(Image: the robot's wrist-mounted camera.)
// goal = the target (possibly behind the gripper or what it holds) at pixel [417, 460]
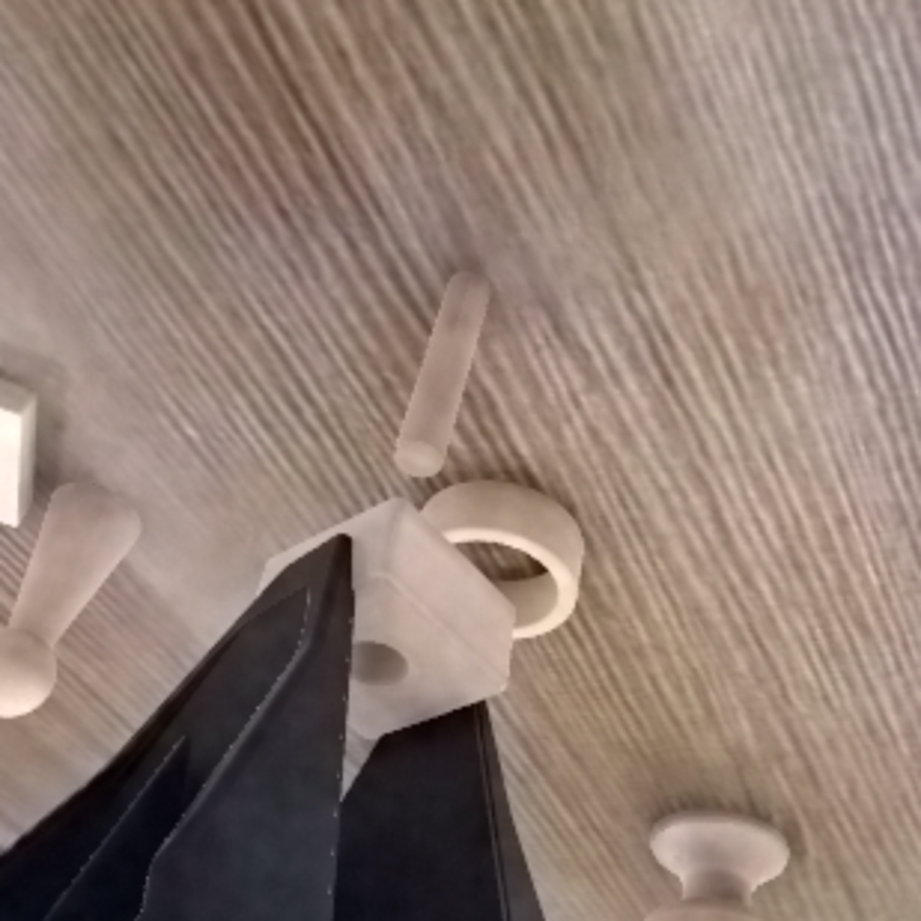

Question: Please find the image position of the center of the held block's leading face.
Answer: [392, 585]
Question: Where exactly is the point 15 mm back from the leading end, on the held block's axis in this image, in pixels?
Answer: [376, 661]
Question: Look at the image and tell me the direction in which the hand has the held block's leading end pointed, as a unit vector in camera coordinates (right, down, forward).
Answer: [0.13, -0.65, 0.75]
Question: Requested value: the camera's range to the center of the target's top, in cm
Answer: 20.2 cm
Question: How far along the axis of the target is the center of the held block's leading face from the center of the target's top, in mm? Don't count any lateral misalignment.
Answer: 25.2 mm
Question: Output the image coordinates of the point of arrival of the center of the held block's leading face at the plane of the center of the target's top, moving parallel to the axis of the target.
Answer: [424, 472]
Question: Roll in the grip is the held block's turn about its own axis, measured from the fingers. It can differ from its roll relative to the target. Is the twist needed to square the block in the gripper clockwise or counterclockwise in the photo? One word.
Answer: clockwise
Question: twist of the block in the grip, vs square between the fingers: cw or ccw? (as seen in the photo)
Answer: ccw
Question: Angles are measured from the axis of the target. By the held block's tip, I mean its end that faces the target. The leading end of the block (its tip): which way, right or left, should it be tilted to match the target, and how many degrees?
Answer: Right, 2.8°
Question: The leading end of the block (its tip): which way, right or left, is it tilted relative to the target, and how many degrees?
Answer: Left, 2.8°
